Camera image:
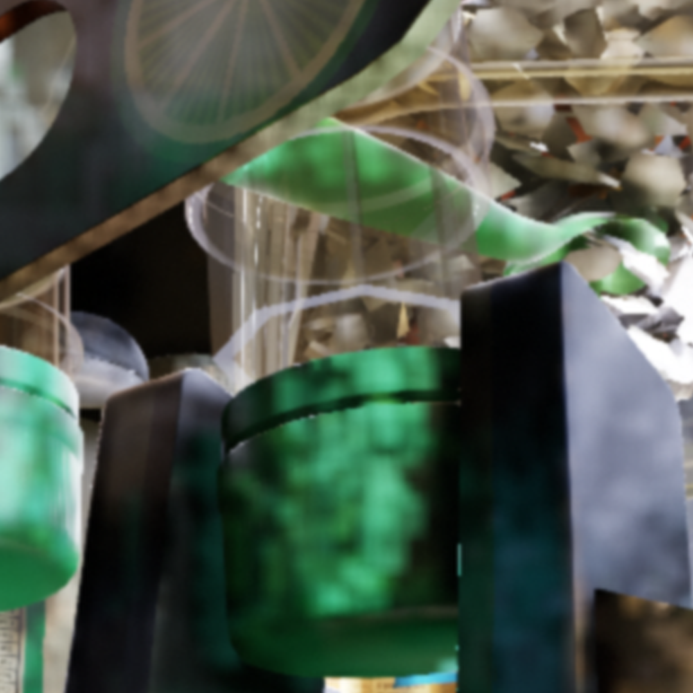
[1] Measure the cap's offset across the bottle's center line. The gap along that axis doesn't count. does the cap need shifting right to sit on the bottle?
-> no
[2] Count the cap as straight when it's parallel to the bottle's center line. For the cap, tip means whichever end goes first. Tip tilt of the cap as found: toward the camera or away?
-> As found, the tip is tilted 5° toward the camera.
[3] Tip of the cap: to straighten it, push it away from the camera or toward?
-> Away
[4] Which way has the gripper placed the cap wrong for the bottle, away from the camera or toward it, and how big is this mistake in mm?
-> Away from the camera, 1.7 mm.
